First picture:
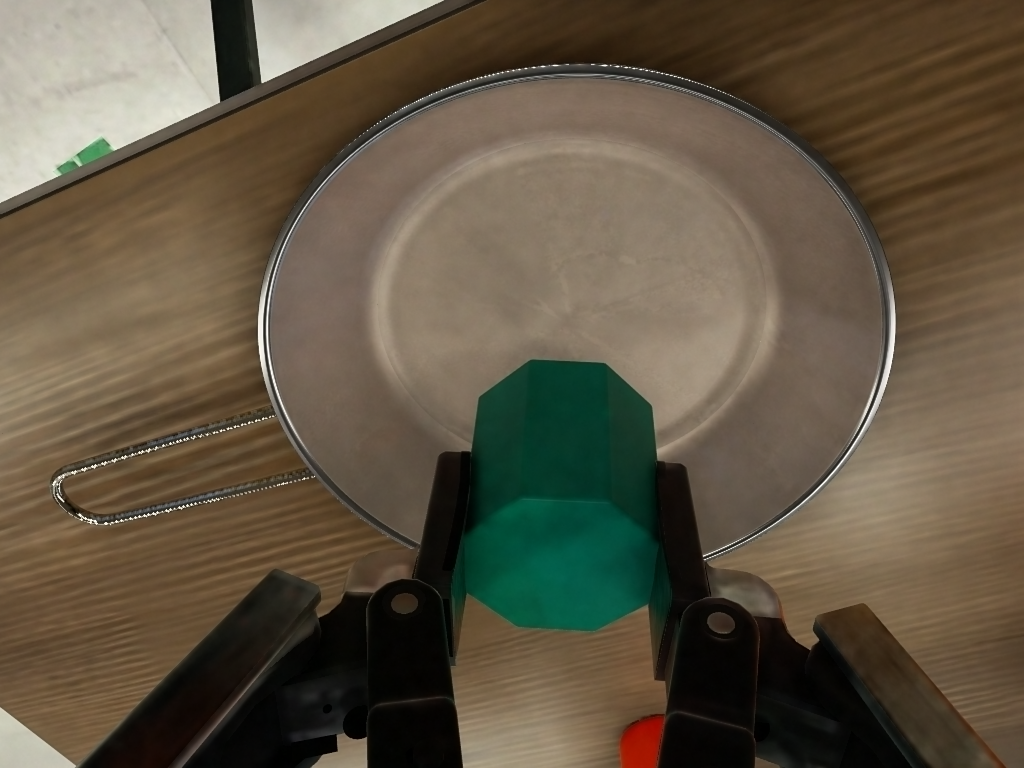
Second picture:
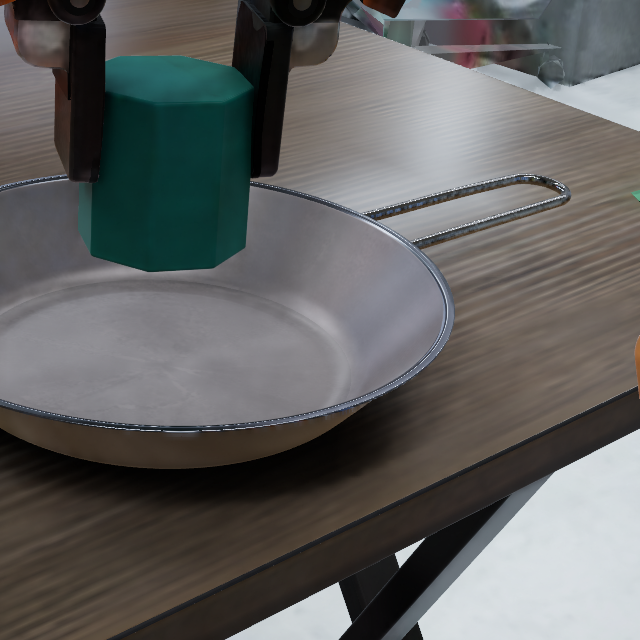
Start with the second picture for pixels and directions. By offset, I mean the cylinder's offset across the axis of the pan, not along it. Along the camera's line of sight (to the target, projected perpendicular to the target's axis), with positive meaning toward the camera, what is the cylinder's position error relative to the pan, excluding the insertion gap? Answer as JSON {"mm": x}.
{"mm": -9}

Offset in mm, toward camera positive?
-9 mm

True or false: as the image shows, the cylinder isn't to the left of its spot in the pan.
False

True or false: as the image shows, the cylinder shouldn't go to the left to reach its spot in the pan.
True

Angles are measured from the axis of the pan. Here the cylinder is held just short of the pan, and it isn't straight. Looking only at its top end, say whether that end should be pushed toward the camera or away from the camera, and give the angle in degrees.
Toward the camera, 2°
